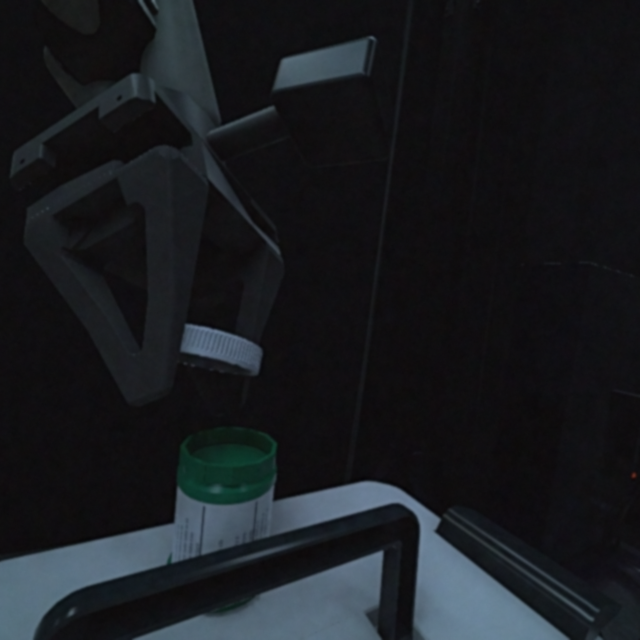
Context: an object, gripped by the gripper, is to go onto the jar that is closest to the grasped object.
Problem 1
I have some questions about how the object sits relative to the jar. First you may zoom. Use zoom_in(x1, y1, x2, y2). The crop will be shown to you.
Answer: zoom_in(80, 260, 370, 550)
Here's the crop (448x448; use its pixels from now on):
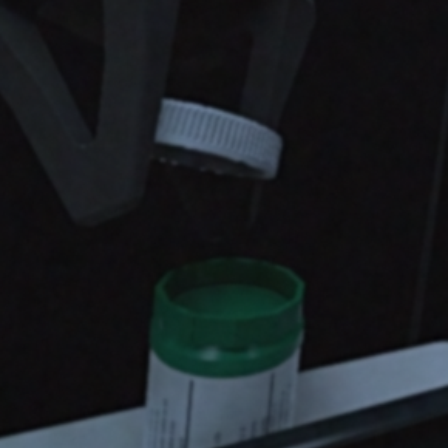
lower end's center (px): (192, 158)
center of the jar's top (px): (232, 285)
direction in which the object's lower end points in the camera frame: [-0.18, 0.94, -0.29]
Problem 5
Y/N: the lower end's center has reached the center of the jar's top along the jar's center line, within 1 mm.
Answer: no
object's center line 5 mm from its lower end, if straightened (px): (193, 138)
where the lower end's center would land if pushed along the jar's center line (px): (182, 276)
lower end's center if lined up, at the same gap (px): (243, 165)
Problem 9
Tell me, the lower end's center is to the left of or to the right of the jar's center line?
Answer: left
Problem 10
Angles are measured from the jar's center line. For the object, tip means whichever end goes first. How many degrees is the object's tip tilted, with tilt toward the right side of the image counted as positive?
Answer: -10°
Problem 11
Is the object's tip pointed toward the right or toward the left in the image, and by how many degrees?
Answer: Toward the left, 10°
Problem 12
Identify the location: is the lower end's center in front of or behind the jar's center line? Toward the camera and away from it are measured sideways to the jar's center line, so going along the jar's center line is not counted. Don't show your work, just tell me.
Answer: behind
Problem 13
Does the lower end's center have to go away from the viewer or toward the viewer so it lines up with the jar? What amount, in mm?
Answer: 5.0 mm toward
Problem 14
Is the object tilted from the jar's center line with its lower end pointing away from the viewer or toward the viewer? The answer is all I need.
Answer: toward
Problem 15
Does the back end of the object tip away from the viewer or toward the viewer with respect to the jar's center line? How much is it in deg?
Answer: 19 degrees away
